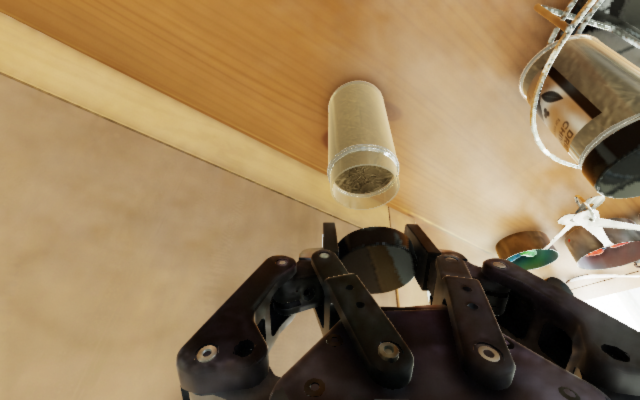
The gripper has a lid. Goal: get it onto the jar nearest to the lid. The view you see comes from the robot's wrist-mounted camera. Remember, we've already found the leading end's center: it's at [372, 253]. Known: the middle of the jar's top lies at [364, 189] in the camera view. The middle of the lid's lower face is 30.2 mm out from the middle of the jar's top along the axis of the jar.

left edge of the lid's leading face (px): [334, 258]
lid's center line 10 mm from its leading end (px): [375, 268]
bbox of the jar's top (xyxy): [330, 163, 399, 210]
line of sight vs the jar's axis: 48.3°
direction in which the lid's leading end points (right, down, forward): [0.01, -0.64, 0.77]
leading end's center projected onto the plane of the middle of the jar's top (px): [368, 212]
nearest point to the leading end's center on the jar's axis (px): [369, 232]
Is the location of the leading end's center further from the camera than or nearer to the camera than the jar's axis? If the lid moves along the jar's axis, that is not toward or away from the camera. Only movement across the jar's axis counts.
further
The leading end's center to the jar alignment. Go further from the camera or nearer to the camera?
nearer
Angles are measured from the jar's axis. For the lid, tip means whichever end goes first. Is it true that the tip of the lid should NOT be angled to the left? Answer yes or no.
yes
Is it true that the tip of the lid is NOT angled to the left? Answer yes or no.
no
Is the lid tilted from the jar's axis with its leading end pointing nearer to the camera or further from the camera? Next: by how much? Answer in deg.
10.3° further
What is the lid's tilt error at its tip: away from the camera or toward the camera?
The tip is off by 10.3° away from the camera.
